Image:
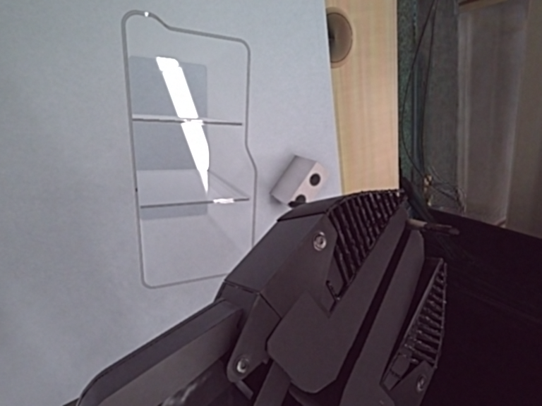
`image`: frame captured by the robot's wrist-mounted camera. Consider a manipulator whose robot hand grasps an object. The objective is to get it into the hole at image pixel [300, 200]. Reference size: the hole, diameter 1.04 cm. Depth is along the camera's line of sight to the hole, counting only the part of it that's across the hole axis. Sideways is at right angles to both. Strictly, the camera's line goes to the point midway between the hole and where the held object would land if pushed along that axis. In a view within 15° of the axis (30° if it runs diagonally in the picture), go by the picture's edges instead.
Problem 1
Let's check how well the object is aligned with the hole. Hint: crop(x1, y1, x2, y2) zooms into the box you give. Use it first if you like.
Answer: crop(230, 150, 330, 250)
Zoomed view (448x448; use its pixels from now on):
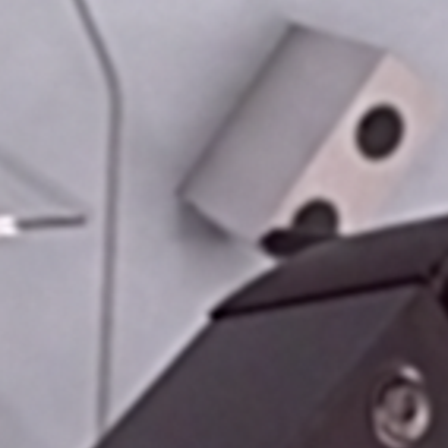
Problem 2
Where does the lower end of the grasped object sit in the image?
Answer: x=270, y=241
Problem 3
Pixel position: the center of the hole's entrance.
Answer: x=314, y=226
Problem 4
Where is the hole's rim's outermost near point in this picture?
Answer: x=295, y=215
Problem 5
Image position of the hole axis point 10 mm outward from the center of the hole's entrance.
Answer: x=342, y=241
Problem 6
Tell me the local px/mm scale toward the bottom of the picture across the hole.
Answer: 5.2
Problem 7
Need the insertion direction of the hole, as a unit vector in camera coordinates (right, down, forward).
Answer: [-0.43, -0.28, 0.86]
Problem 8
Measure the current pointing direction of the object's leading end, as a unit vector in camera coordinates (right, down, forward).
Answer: [-0.34, -0.07, 0.94]
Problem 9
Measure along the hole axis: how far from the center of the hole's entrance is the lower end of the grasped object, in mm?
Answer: 1 mm
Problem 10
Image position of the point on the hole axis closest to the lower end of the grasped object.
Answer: x=316, y=227
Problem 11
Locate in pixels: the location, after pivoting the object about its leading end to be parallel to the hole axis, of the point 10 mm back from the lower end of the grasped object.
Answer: x=296, y=256
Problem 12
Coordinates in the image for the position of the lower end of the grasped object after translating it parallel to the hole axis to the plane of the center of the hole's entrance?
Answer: x=268, y=239
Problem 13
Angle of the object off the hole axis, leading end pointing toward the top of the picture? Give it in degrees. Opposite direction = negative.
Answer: -9
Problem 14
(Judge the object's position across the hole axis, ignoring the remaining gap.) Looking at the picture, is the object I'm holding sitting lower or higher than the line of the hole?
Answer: lower
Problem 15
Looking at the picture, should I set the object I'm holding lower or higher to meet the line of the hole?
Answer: higher
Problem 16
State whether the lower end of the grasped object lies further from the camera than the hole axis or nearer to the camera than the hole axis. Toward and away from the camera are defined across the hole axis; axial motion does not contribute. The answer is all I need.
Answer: Nearer
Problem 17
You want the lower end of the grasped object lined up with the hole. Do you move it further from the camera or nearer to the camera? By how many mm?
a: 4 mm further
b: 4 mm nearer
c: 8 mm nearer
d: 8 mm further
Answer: d
